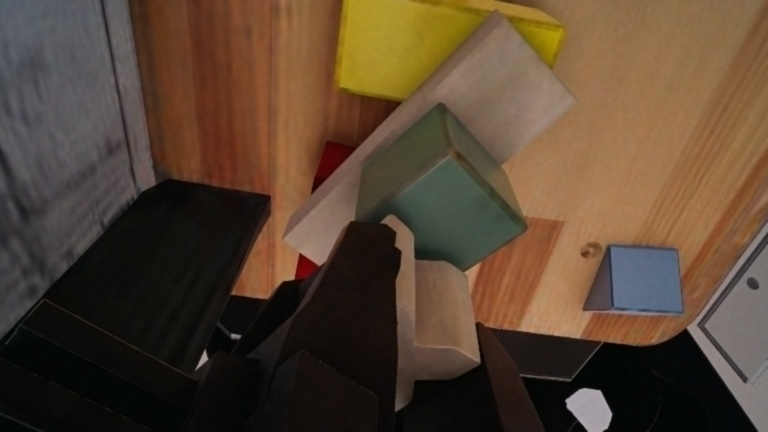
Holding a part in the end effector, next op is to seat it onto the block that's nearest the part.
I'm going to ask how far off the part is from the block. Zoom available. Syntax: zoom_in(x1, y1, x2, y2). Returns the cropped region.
zoom_in(130, 12, 550, 432)
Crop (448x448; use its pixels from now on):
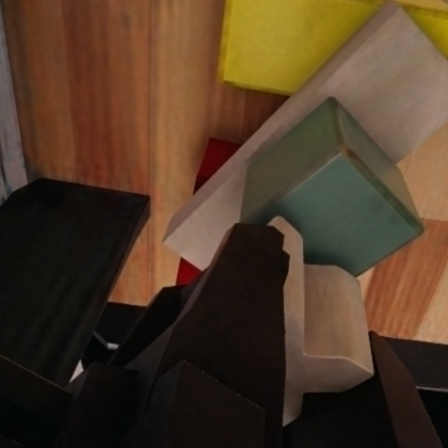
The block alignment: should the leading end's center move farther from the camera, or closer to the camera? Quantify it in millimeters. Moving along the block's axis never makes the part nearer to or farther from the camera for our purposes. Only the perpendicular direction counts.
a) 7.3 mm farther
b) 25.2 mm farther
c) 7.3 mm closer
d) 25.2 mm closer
c
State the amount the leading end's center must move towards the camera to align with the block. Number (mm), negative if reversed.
+7.3
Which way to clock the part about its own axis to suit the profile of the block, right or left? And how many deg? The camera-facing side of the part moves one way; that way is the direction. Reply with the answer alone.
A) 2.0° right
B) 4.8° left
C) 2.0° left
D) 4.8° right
A
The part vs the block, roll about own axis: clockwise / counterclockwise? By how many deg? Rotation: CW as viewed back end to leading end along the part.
Counterclockwise, 2.0°
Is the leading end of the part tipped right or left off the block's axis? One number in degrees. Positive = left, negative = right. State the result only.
-1.1
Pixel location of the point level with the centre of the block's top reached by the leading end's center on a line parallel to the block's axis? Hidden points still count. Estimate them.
x=279, y=261
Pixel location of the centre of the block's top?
x=331, y=231
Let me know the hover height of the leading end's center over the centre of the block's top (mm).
6.6 mm
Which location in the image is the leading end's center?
x=279, y=280
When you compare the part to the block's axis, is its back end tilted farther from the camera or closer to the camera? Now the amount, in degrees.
Farther, 1.0°
